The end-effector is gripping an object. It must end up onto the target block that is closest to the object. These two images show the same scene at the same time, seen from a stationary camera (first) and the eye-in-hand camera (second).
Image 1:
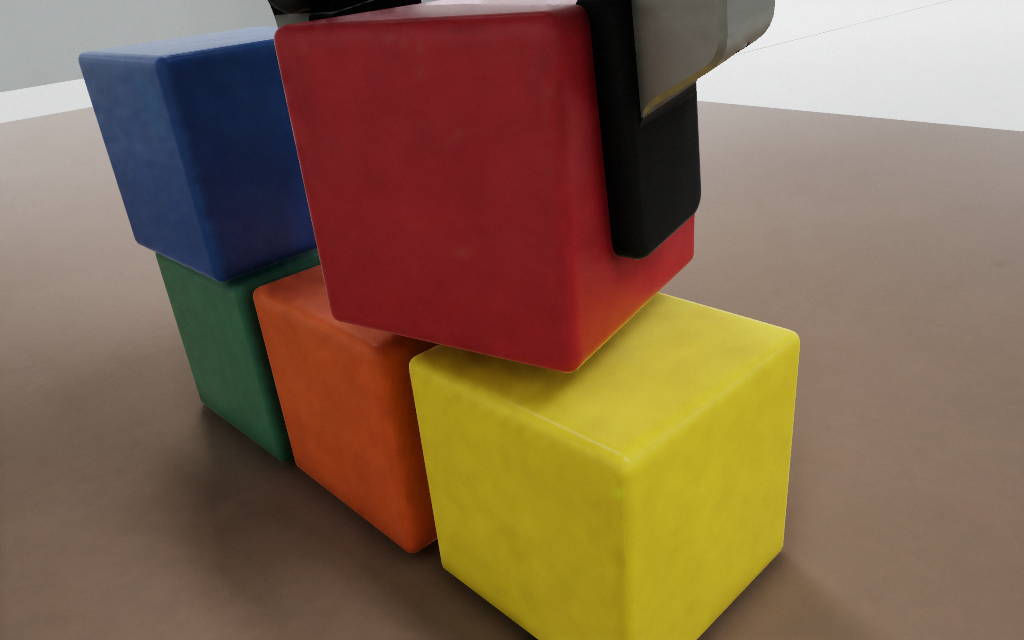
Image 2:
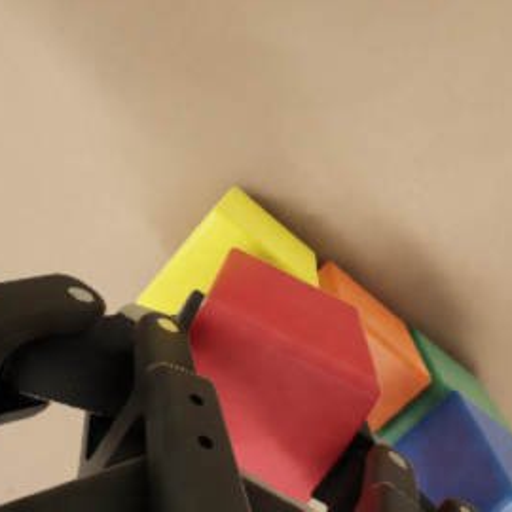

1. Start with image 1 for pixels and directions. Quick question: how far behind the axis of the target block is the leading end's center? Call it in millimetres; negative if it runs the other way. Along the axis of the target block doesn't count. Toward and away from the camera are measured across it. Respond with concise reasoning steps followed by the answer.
Image 1: leading end at [519, 291], target block at [601, 343]
Image 2: leading end at [264, 333], target block at [226, 299]
Let g be the gap along the axis, d the offset away from image 1's camera, and s the offset to the right in image 1
s ≈ -13.9 mm
In image 1 it looks 10.2 mm out along the axis: 0.88 g + 0.47 d + 0.03 s = 10.2
In image 2 it looks 6.1 mm out along the axis: 0.42 g + 0.82 d + 0.39 s = 6.1
Solving: g = 6.3 mm, d = 10.8 mm
So: 10.8

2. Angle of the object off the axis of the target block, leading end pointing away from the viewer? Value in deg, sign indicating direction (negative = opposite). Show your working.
If it were straight, the object would be seen about 66° from end-on
It's seen about 67° from end-on
Its rear end leans 67 - 66 = 1° away from the viewer, so its leading end points toward the viewer
So: -1

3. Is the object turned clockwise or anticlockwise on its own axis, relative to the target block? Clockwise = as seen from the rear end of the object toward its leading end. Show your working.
Across its leading end, its midline runs from [416, 273] to [643, 312]
Matched to the target block, that would run from [436, 264] to [625, 325]
So it's rolled about 14° anticlockwise
So: Anticlockwise

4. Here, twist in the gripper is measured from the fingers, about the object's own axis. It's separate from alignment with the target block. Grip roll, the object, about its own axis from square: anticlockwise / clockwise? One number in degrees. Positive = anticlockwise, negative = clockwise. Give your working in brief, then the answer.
Across its leading end, its midline runs from [416, 273] to [643, 312]
Square in the fingers, that would run from [424, 269] to [637, 318]
So it's rolled about 6° anticlockwise
So: 6

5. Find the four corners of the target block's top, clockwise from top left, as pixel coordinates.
[403, 357], [587, 268], [804, 329], [623, 465]

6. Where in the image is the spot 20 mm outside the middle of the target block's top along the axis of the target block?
[596, 235]

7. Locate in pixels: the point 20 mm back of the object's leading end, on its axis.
[510, 186]

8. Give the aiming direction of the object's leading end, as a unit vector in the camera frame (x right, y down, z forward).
[0.09, 0.90, 0.43]

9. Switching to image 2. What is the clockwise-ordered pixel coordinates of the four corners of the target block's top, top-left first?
[215, 206], [321, 294], [235, 382], [133, 304]

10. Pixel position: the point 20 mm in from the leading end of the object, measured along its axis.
[260, 363]

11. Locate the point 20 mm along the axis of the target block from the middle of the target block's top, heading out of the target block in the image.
[216, 324]

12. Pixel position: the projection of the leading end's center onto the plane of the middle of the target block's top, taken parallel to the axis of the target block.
[265, 325]

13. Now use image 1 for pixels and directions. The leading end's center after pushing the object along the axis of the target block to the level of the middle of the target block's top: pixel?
[522, 321]
